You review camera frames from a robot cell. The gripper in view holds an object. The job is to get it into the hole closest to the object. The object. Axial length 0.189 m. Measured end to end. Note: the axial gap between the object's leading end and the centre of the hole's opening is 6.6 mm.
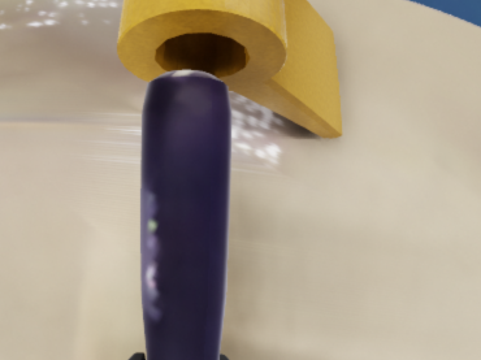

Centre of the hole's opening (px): (201, 58)
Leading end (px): (188, 76)
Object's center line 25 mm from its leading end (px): (184, 175)
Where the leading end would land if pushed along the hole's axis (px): (189, 54)
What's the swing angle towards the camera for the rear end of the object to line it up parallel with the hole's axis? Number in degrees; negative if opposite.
+13.4
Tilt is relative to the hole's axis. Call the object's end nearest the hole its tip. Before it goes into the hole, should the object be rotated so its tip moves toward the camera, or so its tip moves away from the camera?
It should be rotated so its tip moves away from the camera.
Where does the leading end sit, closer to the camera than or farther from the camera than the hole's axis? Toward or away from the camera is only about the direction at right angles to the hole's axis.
Closer
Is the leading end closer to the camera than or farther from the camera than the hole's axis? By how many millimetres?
1.9 mm closer
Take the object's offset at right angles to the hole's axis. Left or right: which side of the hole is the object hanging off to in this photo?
left
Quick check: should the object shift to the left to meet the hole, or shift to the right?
It should shift to the right.
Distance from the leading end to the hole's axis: 3.8 mm
